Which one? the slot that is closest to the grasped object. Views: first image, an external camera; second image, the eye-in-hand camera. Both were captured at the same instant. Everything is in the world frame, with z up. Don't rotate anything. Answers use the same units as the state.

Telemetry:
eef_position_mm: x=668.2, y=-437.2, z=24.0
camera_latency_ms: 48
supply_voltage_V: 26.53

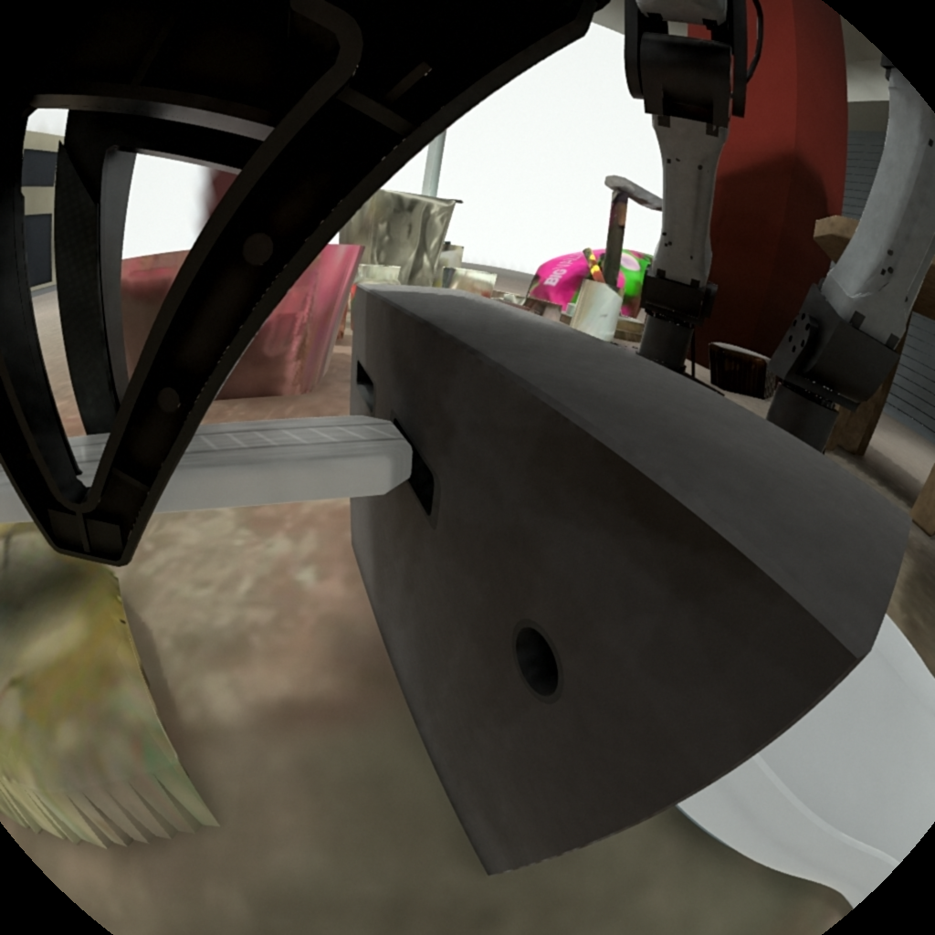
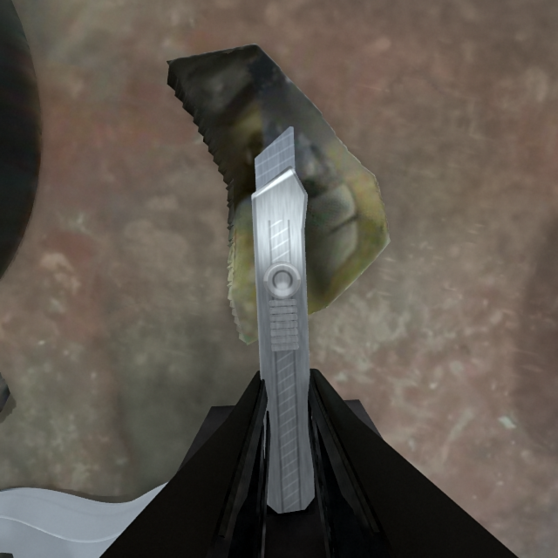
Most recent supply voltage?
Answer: 26.53 V
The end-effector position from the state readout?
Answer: x=668.2, y=-437.2, z=24.0
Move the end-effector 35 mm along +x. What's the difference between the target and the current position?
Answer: x=35.0, y=0.0, z=0.0
